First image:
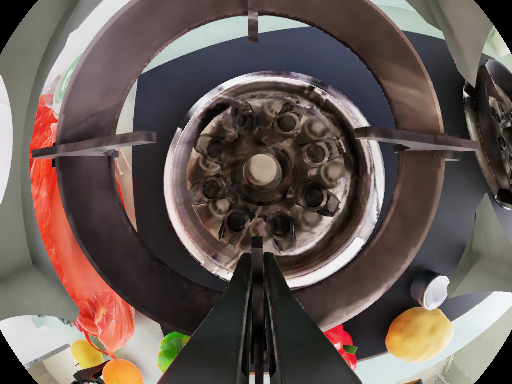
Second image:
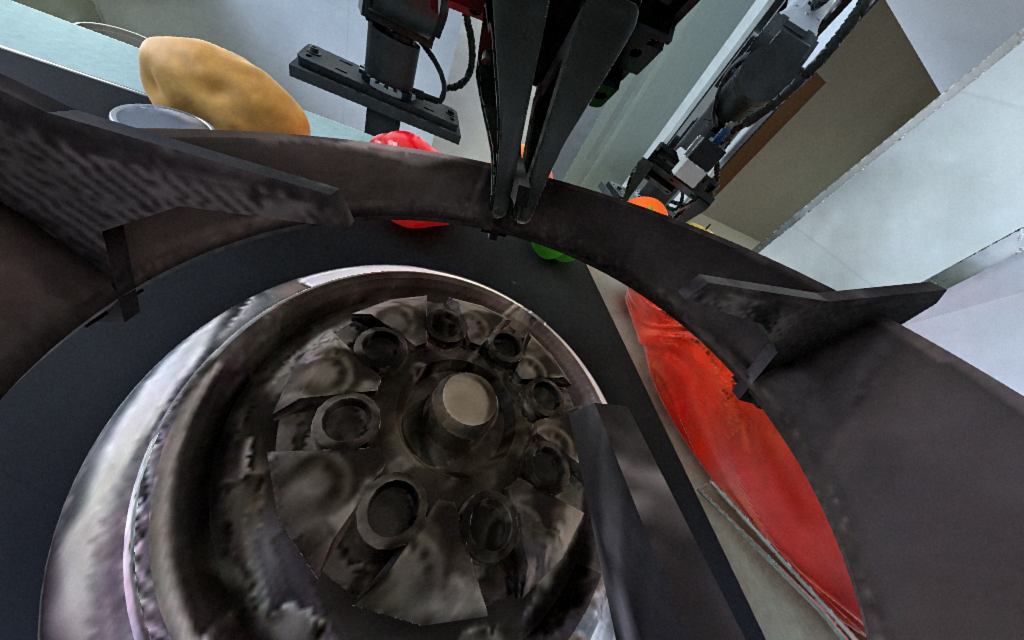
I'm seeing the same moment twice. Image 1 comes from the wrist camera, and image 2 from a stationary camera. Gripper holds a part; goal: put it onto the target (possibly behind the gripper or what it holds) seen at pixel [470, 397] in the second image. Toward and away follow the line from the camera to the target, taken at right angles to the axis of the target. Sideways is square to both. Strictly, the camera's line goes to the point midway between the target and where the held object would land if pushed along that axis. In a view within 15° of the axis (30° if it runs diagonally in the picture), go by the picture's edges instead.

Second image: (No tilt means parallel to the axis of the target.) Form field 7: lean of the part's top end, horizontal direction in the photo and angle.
Left, 12°

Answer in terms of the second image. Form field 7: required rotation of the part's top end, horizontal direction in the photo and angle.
Right, 12°

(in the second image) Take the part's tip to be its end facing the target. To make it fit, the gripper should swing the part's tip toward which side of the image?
Left

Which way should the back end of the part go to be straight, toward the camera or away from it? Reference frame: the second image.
Toward the camera, by 3°.

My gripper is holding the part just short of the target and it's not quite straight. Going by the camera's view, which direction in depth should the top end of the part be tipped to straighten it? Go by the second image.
Toward the camera

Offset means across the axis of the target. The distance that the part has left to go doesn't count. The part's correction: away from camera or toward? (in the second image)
Away from the camera.

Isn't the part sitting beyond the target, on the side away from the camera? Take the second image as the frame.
No

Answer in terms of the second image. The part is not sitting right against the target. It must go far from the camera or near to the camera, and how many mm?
Far from the camera, by 9 mm.
